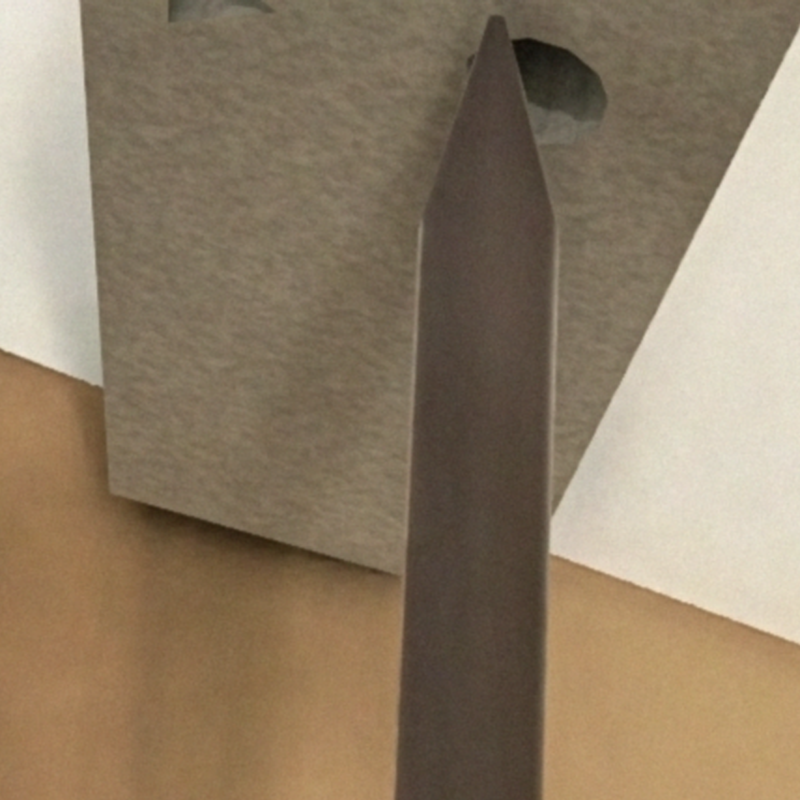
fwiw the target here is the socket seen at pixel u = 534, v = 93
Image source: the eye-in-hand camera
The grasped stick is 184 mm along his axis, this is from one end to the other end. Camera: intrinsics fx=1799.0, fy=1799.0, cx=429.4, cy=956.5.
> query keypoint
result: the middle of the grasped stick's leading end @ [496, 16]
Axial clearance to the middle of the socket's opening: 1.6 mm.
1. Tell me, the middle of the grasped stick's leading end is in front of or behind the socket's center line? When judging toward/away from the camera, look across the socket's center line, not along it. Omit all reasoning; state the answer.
in front
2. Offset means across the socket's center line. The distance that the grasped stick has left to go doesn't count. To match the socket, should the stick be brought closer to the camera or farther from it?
Farther
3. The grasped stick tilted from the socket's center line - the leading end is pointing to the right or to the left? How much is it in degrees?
left, 11°
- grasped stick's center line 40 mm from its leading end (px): [473, 625]
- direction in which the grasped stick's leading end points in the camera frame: [0.04, -0.97, 0.22]
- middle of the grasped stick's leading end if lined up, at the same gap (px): [529, 114]
